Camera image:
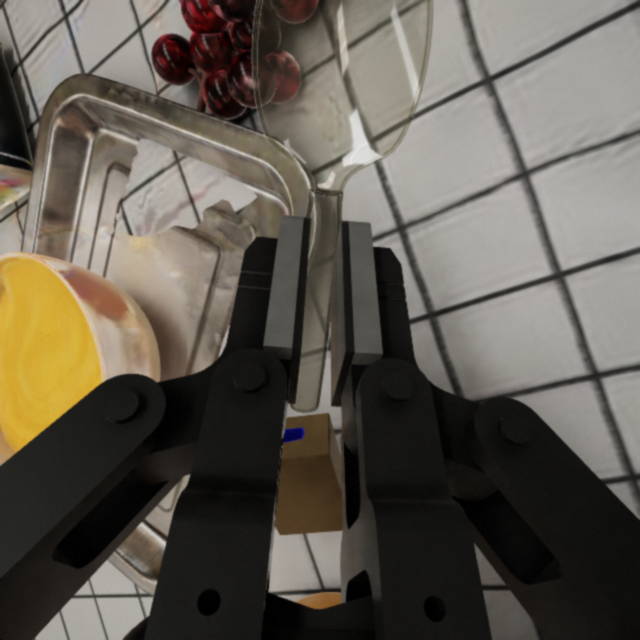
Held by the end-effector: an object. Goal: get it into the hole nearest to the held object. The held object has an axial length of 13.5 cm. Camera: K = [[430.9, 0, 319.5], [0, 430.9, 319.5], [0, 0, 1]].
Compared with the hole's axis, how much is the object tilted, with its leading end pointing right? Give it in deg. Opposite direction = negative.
-13

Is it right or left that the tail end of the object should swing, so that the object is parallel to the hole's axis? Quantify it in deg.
Left, 13°

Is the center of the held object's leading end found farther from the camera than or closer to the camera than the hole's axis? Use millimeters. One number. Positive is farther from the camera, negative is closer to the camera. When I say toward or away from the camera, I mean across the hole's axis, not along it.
5.5

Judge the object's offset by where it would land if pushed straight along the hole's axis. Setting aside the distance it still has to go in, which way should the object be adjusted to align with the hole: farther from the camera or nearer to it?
Nearer

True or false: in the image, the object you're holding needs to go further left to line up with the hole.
True

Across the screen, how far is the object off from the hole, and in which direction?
9.6 mm to the right

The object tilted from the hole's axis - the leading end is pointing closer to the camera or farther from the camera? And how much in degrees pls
Farther, 8°

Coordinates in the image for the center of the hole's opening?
x=283, y=435

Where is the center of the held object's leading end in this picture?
x=303, y=412

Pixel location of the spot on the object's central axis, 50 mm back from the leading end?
x=313, y=308

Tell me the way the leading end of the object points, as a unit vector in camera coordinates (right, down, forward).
[-0.08, 0.72, 0.69]

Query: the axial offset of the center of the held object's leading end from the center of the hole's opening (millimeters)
0.7 mm

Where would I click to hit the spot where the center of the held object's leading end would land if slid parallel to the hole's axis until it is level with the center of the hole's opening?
x=304, y=413
